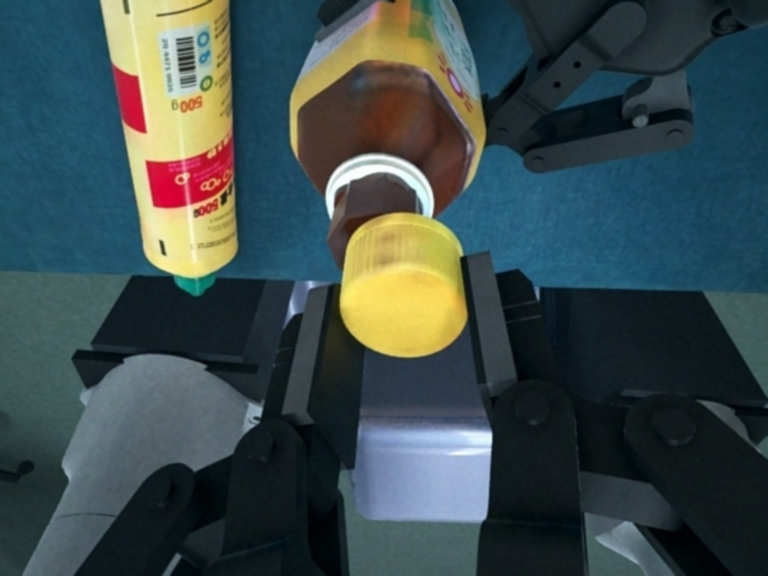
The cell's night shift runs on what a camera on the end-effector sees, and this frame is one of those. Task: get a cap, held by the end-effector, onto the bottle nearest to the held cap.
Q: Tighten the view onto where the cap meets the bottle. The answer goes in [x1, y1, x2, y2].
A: [230, 110, 500, 380]
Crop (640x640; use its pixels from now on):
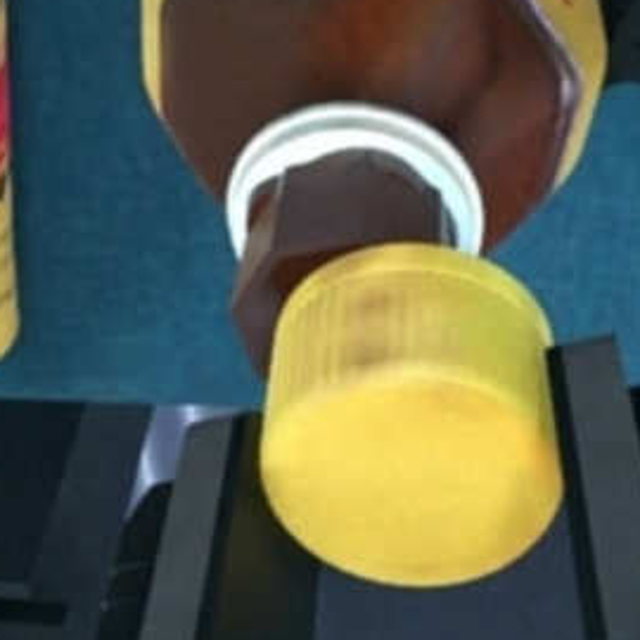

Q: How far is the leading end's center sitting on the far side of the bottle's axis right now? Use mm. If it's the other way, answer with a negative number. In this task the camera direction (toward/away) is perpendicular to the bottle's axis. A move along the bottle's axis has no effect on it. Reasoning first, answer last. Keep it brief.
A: Leading end at (410, 360), bottle at (344, 326)
Gap along the axis ≈ 3.2 mm
Pushed straight on, it lands at (411, 341)
Its miss has a component of 11.2 px to the far side
Scale that way ≈ 7.39 px/mm
Offset = 11.2 / 7.39 = 1.5 mm
Answer: +1.5

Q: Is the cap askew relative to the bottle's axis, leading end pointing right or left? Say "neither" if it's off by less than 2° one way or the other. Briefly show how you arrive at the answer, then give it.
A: Leading end at (410, 360)
10 mm back along its center line: (409, 425)
If it were straight, that would be at (409, 424)
The difference has a component of 0.1 px right
At about 10.1 px/mm, that's 0.1 / 10.1 = 0.0 mm
Its tail end leans asin(0.0 / 10) = 0° that way
Answer: neither

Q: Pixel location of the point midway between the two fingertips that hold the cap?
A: (423, 488)

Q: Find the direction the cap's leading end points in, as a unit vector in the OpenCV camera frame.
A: [0.04, -0.68, 0.74]

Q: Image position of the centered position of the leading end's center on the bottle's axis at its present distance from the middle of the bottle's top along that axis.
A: (343, 345)
